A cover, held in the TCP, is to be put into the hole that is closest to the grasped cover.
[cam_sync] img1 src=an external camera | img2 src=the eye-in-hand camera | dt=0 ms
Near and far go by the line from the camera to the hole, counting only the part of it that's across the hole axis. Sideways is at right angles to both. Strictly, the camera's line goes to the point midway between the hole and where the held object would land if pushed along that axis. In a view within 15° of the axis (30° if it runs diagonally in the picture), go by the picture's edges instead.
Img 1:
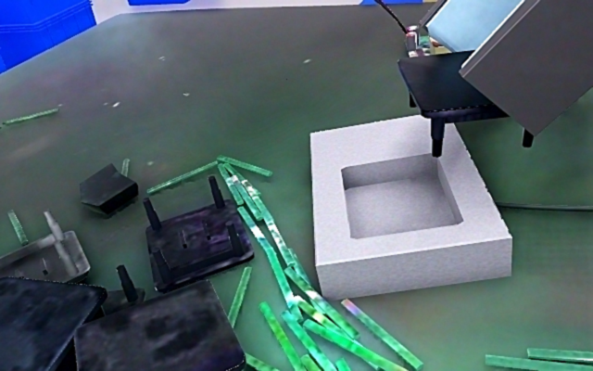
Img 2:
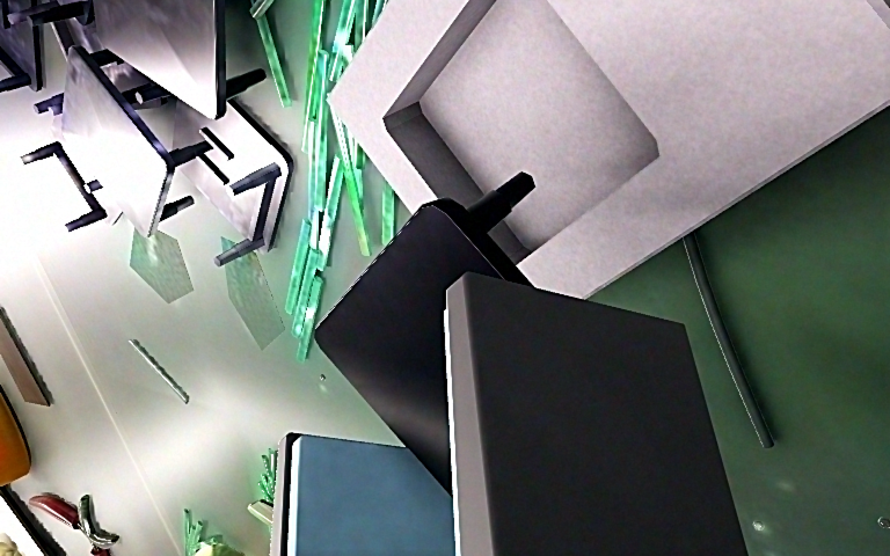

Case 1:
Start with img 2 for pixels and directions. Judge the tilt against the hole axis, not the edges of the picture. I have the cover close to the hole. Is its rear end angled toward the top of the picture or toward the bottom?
Bottom

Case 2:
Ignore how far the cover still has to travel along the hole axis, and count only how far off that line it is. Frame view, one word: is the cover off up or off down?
down

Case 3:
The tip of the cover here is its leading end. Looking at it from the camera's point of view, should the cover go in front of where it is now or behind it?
behind

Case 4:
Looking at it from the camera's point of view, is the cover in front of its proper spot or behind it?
front
